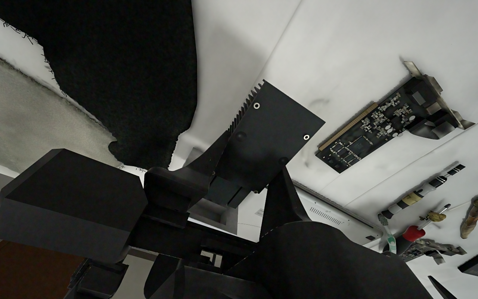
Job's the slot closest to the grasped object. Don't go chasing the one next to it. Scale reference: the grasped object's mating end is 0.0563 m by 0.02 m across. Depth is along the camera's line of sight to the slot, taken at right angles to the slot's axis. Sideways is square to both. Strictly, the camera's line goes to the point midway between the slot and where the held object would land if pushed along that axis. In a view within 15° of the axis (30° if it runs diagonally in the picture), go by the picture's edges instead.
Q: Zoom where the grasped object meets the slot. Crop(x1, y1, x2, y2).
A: crop(130, 70, 310, 250)
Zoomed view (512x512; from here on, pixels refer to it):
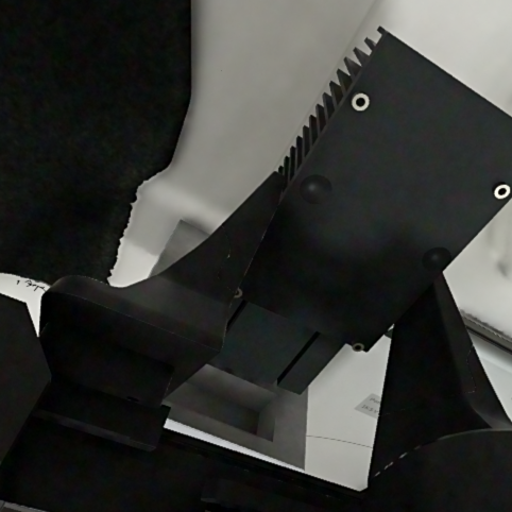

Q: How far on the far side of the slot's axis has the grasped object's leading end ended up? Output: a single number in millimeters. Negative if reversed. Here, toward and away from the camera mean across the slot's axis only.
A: +15.9

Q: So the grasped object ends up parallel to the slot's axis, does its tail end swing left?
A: no

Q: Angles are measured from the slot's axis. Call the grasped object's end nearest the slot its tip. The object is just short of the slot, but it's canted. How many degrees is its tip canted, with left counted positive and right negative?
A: -3°

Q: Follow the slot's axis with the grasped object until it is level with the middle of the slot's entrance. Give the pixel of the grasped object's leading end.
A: x=233, y=367

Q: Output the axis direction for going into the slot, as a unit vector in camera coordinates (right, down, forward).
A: [-0.55, 0.69, 0.48]

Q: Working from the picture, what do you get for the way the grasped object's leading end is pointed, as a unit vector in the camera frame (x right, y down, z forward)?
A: [-0.51, 0.74, 0.44]

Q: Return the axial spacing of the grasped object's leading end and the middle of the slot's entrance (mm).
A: 10.9 mm

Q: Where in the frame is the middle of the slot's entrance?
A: x=215, y=392

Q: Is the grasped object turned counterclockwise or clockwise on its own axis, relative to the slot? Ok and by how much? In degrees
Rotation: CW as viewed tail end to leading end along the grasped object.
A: counterclockwise, 1°

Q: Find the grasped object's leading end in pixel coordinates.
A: x=245, y=354

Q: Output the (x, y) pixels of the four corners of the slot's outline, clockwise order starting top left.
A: x=158, y=343, x=278, y=394, x=272, y=442, x=138, y=390

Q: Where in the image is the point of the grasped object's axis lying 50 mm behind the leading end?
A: x=302, y=276

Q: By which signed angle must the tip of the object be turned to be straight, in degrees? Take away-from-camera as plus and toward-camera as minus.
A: +2°

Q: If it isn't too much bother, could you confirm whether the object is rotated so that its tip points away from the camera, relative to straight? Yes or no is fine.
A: No

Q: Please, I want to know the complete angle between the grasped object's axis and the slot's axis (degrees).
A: 4°
